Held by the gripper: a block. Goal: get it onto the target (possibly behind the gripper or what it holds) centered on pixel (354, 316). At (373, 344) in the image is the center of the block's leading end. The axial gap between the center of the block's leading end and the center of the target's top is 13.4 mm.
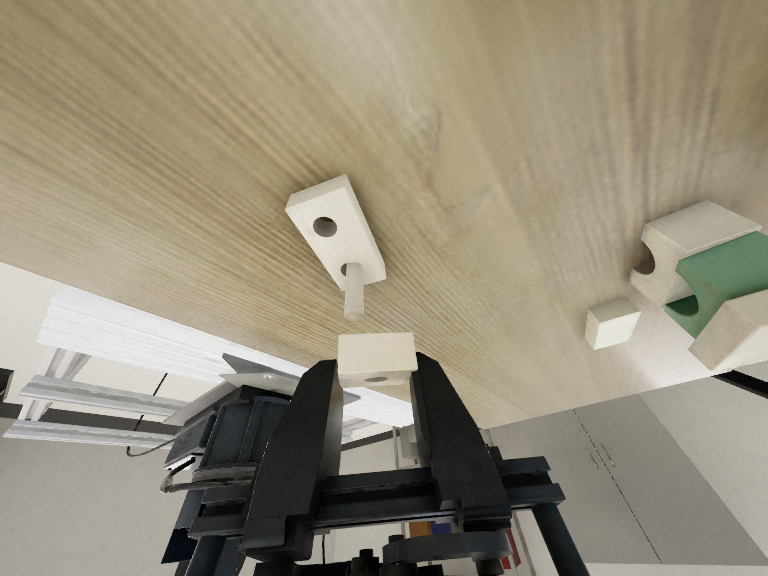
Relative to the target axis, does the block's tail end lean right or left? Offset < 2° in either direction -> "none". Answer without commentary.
none

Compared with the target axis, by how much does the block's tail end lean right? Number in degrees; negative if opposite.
+1.0

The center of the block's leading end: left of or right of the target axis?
right

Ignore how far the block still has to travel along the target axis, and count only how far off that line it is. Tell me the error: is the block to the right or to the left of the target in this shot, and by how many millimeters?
To the right, 9 millimeters

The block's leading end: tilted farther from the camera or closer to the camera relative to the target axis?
closer

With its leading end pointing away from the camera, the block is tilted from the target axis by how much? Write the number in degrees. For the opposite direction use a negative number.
-11.2

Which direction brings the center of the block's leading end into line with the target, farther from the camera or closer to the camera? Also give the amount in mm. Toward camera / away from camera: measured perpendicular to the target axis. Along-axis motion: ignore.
closer, 3 mm

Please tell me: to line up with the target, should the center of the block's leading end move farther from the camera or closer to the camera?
closer

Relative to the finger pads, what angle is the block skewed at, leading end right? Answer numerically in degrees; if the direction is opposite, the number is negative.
-0.1

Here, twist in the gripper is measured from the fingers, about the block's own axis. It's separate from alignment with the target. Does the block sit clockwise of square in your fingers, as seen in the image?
Yes

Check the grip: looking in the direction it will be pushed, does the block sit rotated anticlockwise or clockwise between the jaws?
It sits rotated clockwise between the jaws.

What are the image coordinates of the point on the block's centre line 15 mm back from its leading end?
(375, 379)

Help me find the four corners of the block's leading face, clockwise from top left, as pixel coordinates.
(337, 333), (413, 331), (401, 352), (340, 355)

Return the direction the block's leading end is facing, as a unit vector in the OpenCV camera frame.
[-0.08, -0.85, 0.53]

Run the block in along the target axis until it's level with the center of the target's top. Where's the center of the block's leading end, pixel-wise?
(372, 319)

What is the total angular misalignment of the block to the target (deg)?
11.3°
